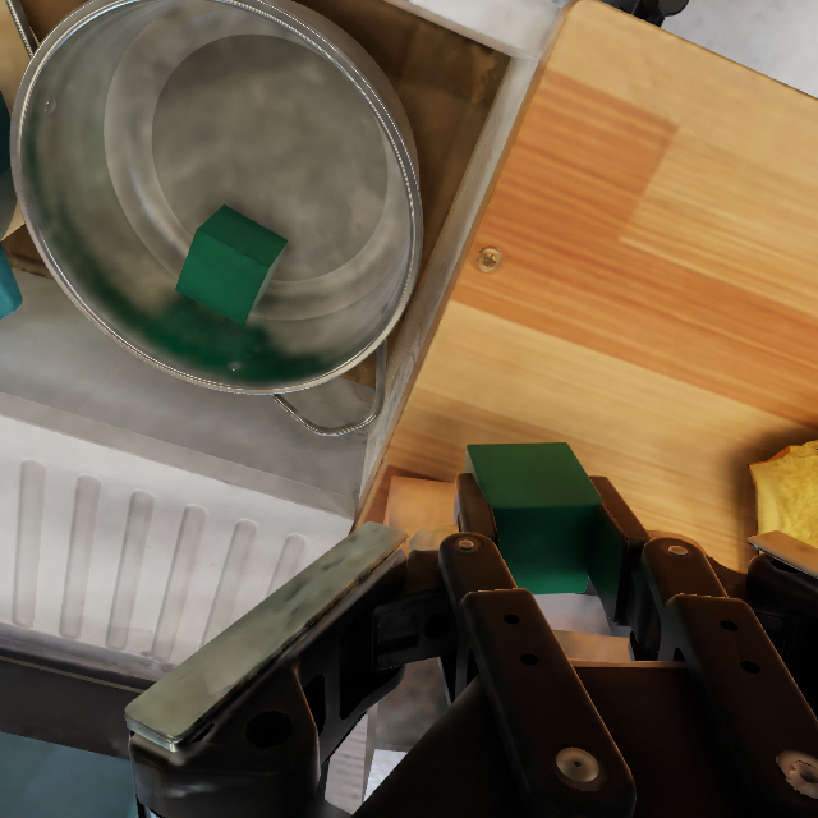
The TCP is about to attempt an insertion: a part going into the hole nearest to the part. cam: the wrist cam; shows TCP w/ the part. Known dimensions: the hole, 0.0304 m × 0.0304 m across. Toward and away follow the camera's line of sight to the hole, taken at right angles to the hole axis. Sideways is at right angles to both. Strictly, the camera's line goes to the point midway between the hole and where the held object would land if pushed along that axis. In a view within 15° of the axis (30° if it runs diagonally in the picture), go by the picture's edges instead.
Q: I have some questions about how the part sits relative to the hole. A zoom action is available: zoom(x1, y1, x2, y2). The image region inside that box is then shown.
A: zoom(280, 320, 750, 790)
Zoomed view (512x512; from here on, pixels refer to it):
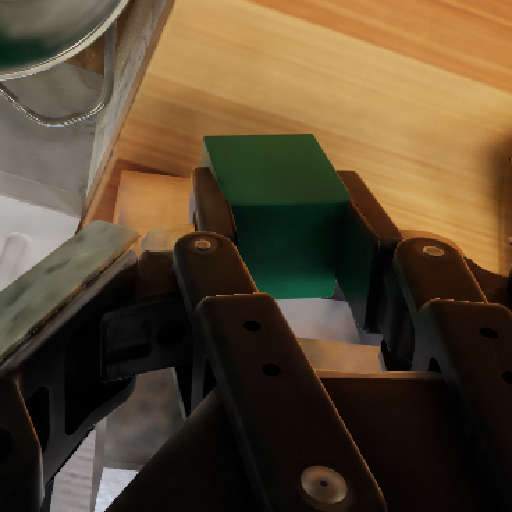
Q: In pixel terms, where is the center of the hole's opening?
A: (326, 293)
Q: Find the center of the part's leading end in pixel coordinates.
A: (258, 259)
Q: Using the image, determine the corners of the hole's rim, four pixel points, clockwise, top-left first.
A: (260, 244), (367, 258), (401, 349), (278, 335)
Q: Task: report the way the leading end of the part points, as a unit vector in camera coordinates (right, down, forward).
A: [-0.04, 0.88, 0.48]
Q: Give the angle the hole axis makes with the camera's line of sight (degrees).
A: 48
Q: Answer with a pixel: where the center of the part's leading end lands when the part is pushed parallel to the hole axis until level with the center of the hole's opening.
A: (254, 271)
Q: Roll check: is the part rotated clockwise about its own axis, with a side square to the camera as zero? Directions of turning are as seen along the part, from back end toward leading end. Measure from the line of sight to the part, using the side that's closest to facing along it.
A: No
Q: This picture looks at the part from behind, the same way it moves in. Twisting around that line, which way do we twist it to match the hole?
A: Clockwise.
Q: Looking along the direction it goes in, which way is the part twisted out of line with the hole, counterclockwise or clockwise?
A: It's twisted 7° counterclockwise out of line.
